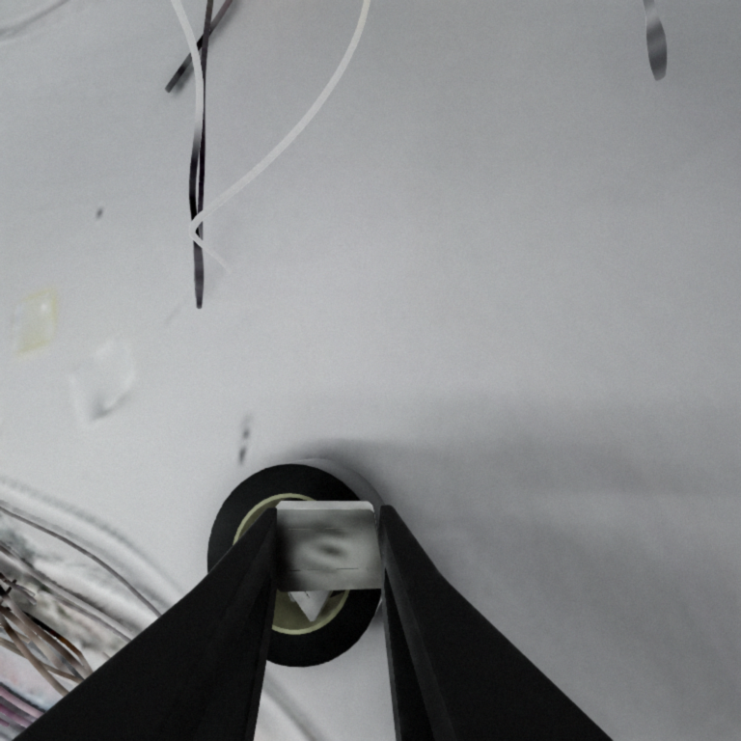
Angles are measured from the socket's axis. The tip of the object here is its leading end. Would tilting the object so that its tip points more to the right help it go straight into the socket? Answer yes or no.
yes
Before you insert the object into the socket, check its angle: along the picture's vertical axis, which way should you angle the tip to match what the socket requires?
Down
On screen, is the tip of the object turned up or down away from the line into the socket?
up
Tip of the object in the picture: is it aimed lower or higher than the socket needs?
higher
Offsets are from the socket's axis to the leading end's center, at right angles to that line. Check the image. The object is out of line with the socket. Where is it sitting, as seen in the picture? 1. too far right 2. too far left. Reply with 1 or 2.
1
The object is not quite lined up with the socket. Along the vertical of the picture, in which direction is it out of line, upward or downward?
Upward
